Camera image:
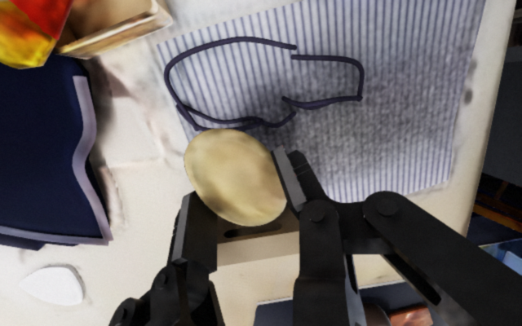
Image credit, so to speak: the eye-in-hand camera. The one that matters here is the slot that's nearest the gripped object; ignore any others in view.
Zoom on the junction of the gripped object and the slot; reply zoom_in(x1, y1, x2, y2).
zoom_in(130, 90, 320, 280)
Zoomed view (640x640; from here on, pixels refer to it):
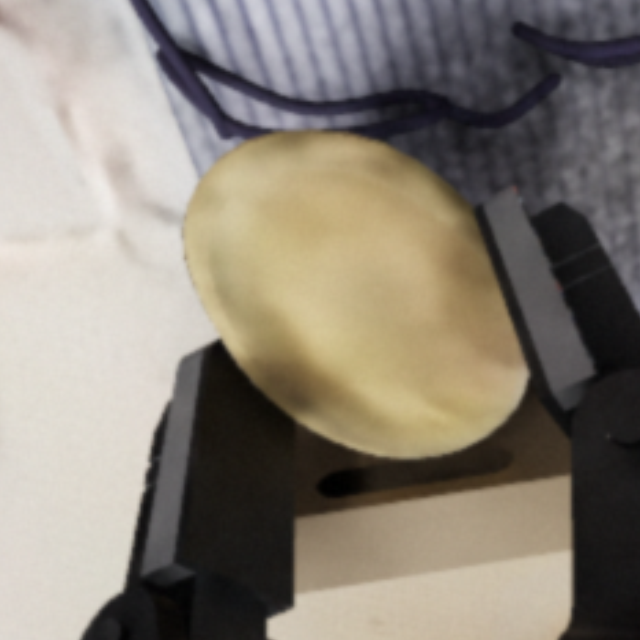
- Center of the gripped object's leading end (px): (460, 442)
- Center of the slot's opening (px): (415, 471)
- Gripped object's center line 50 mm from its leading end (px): (347, 280)
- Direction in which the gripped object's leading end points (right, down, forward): [0.36, 0.68, 0.63]
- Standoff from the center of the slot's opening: 2.4 mm
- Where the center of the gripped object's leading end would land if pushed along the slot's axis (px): (462, 452)
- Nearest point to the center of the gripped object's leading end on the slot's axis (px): (413, 462)
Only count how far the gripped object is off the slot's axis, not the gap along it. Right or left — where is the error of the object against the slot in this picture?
Right
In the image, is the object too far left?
No
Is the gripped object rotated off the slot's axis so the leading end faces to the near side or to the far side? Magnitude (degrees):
Far side, 18 degrees
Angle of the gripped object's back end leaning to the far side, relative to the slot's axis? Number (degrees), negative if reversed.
-18
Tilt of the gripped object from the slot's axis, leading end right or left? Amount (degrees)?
Right, 17 degrees
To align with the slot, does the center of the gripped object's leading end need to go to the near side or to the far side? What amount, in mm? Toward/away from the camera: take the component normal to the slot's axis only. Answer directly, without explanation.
Near side, 3.3 mm
